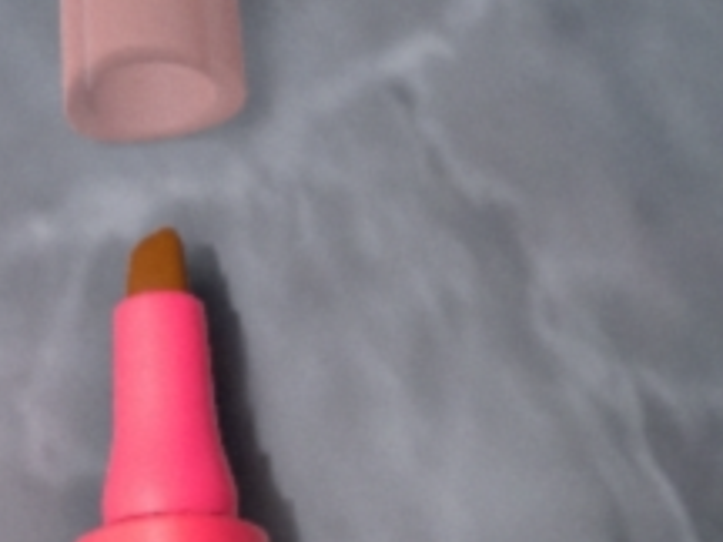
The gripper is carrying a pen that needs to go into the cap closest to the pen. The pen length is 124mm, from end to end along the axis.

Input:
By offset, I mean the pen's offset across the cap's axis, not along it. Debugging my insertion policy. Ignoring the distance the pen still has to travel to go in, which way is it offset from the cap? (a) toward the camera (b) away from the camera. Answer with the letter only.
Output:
b

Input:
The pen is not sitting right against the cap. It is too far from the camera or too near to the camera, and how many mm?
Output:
Too far from the camera, by 2.1 mm.
